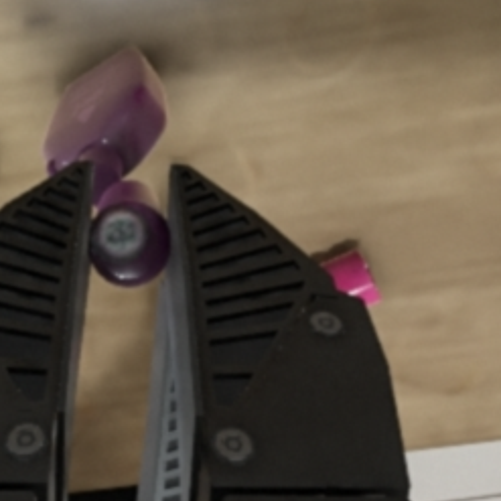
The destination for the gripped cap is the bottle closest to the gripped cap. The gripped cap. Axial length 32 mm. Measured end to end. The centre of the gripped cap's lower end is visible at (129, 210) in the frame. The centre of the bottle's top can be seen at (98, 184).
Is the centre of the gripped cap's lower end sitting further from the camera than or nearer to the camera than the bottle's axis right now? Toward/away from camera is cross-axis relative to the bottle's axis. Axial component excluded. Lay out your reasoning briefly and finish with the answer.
Leading end at (129, 210), bottle at (98, 184)
Gap along the axis ≈ 4.1 mm
Pushed straight on, it lands at (129, 201)
Its miss has a component of 14.8 px further from the camera
Scale that way ≈ 3.55 px/mm
Offset = 14.8 / 3.55 = 4.2 mm
Final answer: Further
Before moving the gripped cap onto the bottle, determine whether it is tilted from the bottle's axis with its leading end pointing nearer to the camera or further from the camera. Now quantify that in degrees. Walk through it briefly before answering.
Leading end at (129, 210)
30 mm back along its center line: (129, 244)
If it were straight, that would be at (125, 293)
The difference has a component of 42.9 px nearer to the camera
At about 4.21 px/mm, that's 42.9 / 4.21 = 10.2 mm
Its back end leans asin(10.2 / 30) = 20° that way, so its leading end points further from the camera
Final answer: 20° further
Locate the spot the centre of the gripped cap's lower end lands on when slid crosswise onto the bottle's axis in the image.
(96, 193)
